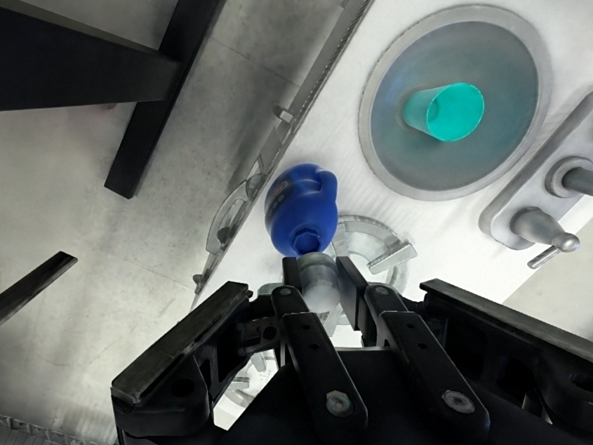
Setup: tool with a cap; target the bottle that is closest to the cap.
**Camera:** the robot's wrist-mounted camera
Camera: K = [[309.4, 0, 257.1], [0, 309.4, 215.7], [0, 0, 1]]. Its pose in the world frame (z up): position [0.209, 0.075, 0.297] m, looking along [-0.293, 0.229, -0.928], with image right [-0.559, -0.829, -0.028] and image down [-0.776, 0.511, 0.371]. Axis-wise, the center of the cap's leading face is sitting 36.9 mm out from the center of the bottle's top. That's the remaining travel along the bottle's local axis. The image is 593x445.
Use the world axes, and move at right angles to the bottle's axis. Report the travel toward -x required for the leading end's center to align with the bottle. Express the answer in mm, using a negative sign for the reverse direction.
+4
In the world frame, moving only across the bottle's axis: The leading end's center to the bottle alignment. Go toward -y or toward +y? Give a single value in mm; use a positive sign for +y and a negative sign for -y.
+1
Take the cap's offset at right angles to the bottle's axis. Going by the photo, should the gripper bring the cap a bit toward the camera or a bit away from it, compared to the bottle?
A bit away from the camera, 4 mm.
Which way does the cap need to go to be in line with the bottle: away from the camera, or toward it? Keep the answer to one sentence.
It needs to go away from the camera.
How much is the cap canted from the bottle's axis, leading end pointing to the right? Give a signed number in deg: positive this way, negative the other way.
0.0
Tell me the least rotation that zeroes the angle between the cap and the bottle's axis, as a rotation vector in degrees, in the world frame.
[1, 5, 0]
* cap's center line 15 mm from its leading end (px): (318, 287)
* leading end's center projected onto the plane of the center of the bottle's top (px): (306, 240)
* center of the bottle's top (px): (307, 245)
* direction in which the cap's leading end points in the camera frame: [0.00, -0.45, 0.90]
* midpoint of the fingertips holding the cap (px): (315, 273)
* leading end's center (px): (314, 269)
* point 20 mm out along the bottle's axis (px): (311, 260)
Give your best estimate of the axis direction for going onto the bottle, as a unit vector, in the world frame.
[0.00, 0.00, -1.00]
